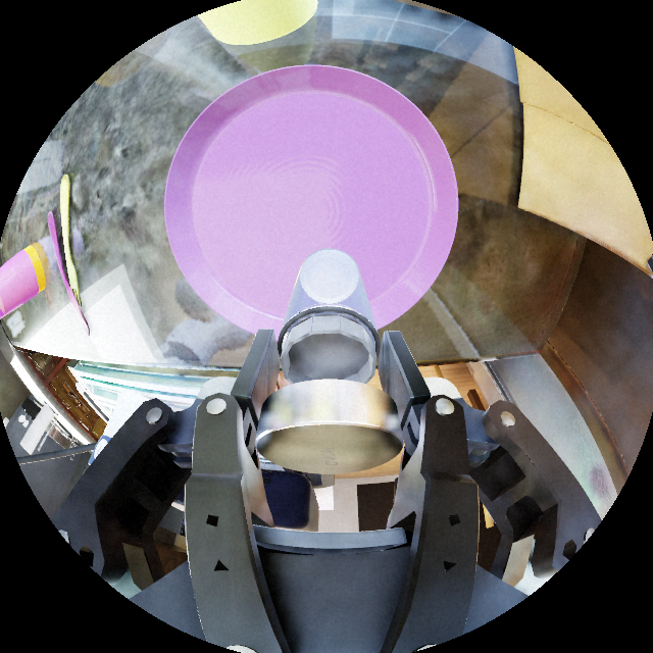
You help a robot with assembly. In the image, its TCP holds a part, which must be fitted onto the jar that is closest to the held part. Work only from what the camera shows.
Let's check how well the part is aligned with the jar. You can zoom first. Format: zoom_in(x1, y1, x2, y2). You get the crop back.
zoom_in(190, 260, 430, 500)
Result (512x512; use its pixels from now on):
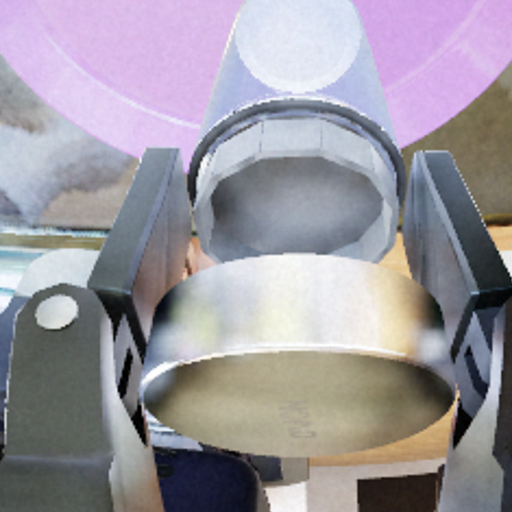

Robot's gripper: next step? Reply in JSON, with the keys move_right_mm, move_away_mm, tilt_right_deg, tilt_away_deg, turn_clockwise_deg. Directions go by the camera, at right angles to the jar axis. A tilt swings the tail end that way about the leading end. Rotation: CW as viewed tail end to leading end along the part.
{"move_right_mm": -0.4, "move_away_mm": -0.7, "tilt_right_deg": 0, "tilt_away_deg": -3, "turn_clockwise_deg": 0}
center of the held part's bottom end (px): (298, 341)
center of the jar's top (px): (296, 231)
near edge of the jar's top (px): (296, 147)
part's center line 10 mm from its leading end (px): (298, 402)
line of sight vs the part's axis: 61°
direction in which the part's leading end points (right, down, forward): [0.01, -0.62, 0.78]
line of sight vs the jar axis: 46°
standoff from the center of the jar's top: 22.7 mm
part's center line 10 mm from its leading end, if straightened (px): (297, 401)
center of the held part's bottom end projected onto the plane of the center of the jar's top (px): (298, 234)
